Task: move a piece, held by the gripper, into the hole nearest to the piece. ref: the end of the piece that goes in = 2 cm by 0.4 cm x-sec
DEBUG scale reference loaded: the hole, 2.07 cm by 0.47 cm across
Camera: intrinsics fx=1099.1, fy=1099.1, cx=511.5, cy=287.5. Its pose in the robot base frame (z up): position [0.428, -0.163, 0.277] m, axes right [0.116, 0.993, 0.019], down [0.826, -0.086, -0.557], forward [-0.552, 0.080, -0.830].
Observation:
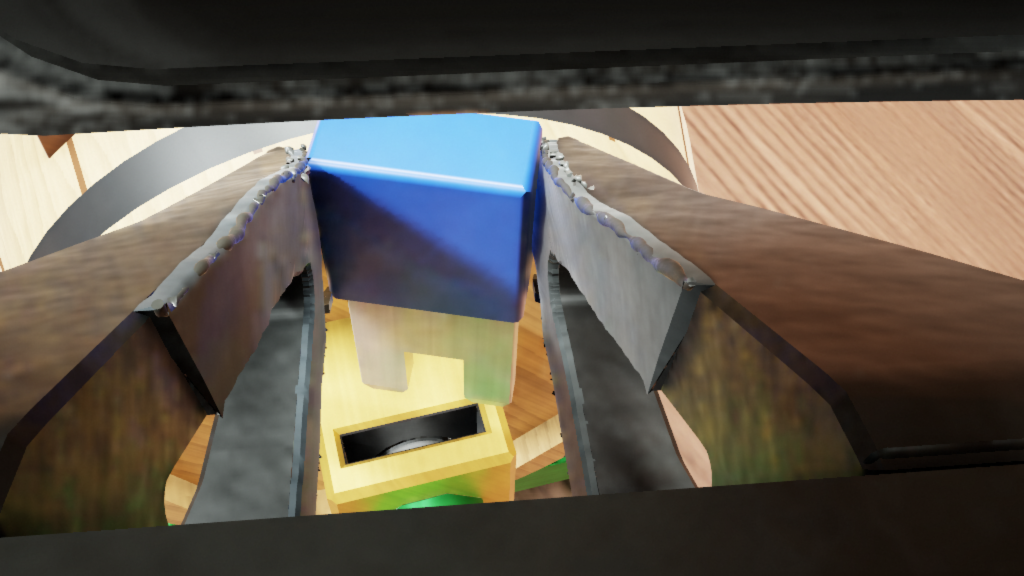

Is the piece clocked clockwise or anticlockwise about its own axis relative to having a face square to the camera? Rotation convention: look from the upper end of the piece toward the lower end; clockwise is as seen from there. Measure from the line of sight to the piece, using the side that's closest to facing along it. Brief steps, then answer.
Across its lower end, its midline runs from (370, 381) to (509, 401)
Square to the camera, that would run from (368, 396) to (509, 386)
So it's rolled about 13° clockwise
Answer: clockwise

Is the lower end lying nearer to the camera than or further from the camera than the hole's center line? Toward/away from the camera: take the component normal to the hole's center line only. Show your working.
Lower end at (439, 391), hole at (412, 431)
Gap along the axis ≈ 15.2 mm
Pushed straight in, it lands at (443, 441)
Its miss has a component of 13.4 px nearer to the camera
Scale that way ≈ 6.16 px/mm
Offset = 13.4 / 6.16 = 2.2 mm
Answer: nearer

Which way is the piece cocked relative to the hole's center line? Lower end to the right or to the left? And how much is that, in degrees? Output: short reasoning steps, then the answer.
Lower end at (439, 391)
50 mm back along its center line: (424, 144)
If it were straight, that would be at (420, 144)
The difference has a component of 4.2 px to the right
At about 10.33 px/mm, that's 4.2 / 10.33 = 0.4 mm
Its upper end leans asin(0.4 / 50) = 0° that way
Answer: 0 degrees

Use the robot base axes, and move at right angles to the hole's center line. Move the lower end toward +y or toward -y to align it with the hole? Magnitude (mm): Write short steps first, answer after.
Move to the right ≈ -4.3 mm, along [-0.02, 1.00, 0.00]
Move further from the camera ≈ 2.2 mm, along [-1.00, -0.02, 0.00]
y: -4.3 × 1.0 + 2.2 × -0.02 = -4.3 mm
Answer: -y, 4.3 mm

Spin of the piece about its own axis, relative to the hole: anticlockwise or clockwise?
clockwise

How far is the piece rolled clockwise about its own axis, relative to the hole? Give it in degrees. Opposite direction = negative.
23

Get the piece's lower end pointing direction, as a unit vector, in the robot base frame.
[0.00, -0.01, -1.00]

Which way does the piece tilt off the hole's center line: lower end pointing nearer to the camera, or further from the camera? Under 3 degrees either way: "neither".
neither

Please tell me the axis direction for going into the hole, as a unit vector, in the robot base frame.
[0.00, 0.00, -1.00]

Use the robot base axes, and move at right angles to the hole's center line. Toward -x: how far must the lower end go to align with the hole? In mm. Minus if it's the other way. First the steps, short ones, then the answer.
Move to the right ≈ -4.3 mm, along [-0.02, 1.00, 0.00]
Move further from the camera ≈ 2.2 mm, along [-1.00, -0.02, 0.00]
x: -4.3 × -0.02 + 2.2 × -1.0 = -2.1 mm
Answer: 2.1

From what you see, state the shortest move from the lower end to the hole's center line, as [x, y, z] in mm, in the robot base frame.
[-2.1, -4.3, 0.0]
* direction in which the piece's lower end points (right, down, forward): [-0.03, 0.56, 0.83]
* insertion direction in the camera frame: [-0.02, 0.56, 0.83]
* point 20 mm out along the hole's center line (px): (403, 362)
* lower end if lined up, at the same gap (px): (406, 380)
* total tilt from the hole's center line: 0 degrees
